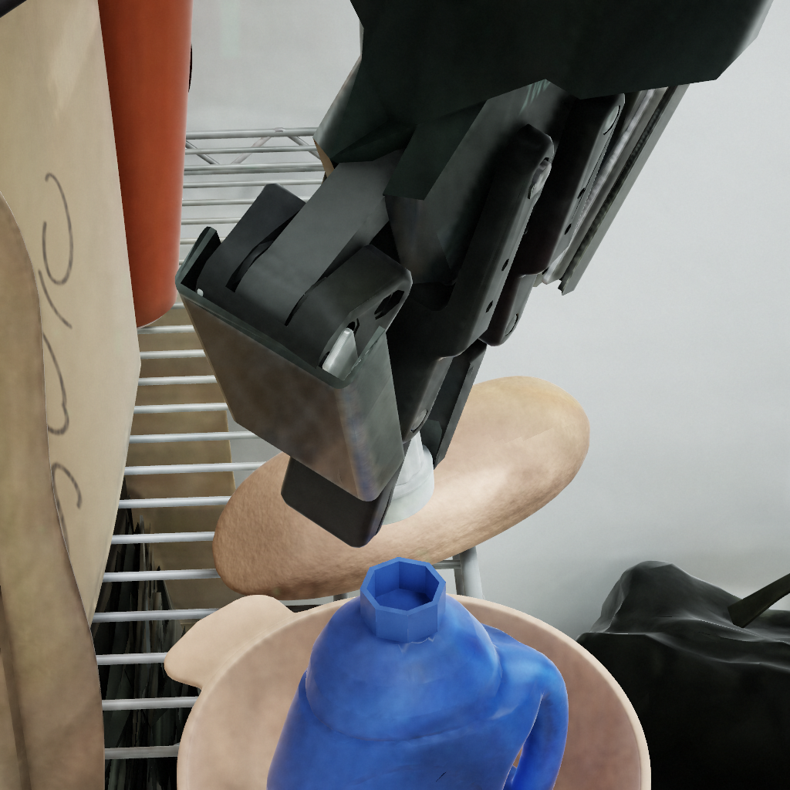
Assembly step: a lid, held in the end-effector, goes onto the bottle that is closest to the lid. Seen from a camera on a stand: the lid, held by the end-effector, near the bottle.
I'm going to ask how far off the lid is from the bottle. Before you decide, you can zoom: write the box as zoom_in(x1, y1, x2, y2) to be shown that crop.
zoom_in(200, 380, 480, 660)
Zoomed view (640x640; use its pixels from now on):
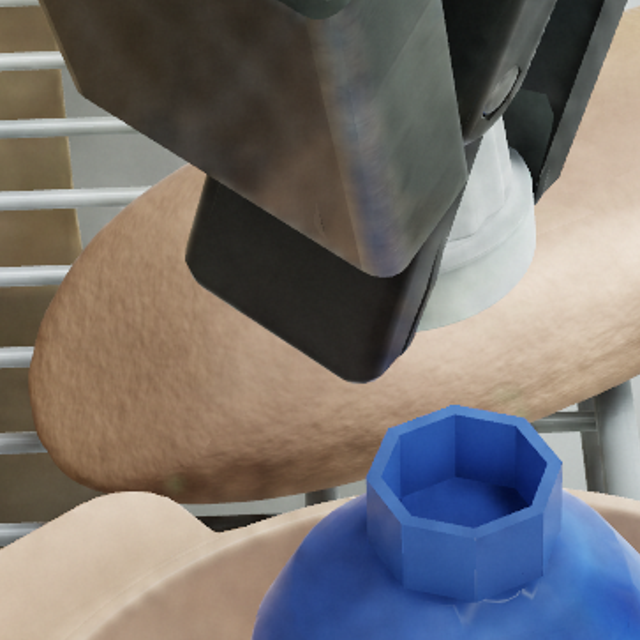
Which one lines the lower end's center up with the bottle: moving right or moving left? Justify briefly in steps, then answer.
Lower end at (410, 251), bottle at (465, 470)
Gap along the axis ≈ 27.8 mm
Pushed straight on, it lands at (414, 470)
Its miss has a component of 50.7 px left
Scale that way ≈ 10.01 px/mm
Offset = 50.7 / 10.01 = 5.1 mm
So: Right
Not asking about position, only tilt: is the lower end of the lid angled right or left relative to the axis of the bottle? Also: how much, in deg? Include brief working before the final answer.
Lower end at (410, 251)
10 mm back along its center line: (396, 168)
If it were straight, that would be at (408, 166)
The difference has a component of 11.9 px left
At about 10.7 px/mm, that's 11.9 / 10.7 = 1.1 mm
Its back end leans asin(1.1 / 10) = 6° that way, so its lower end points right
So: 6° right
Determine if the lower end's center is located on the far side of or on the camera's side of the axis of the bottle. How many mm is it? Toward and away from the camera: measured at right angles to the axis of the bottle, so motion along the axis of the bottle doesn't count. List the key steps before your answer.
Lower end at (410, 251), bottle at (465, 470)
Gap along the axis ≈ 27.8 mm
Pushed straight on, it lands at (414, 470)
Its miss has a component of 0.5 px away from the camera
Scale that way ≈ 6.77 px/mm
Offset = 0.5 / 6.77 = 0.1 mm
So: 0.1 mm to the far side
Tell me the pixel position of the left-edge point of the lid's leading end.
(281, 264)
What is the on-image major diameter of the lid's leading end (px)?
255
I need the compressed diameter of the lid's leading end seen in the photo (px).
162
